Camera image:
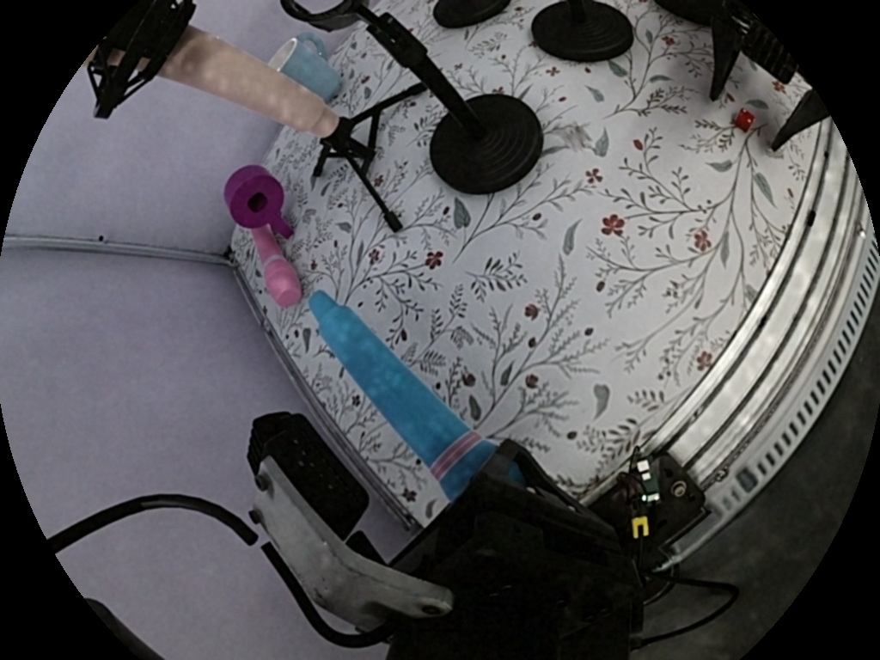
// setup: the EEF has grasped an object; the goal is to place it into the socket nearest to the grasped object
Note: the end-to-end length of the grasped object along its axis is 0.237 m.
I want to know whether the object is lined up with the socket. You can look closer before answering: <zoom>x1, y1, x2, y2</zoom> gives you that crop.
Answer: <zoom>130, 170, 360, 400</zoom>
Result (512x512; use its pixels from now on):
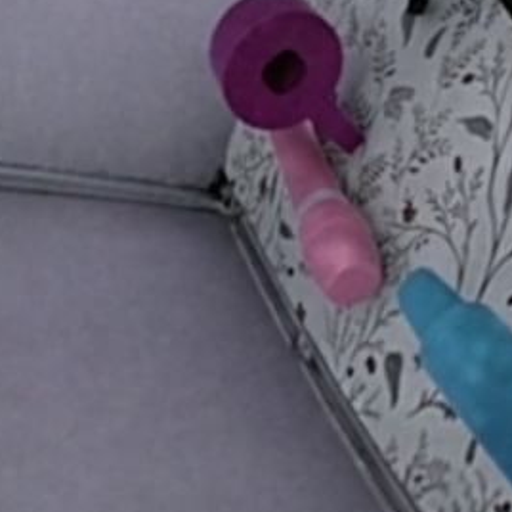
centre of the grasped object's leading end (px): (415, 285)
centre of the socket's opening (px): (284, 72)
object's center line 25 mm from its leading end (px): (444, 322)
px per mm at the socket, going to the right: 1.7
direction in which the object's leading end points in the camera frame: [-0.67, -0.58, 0.46]
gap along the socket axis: 202 mm
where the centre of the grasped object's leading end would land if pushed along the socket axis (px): (269, 77)
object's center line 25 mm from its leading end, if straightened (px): (446, 327)
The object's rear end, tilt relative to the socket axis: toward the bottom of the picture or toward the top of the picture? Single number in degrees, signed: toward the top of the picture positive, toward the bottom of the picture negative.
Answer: +6.8
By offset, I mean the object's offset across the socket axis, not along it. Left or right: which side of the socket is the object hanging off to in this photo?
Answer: left
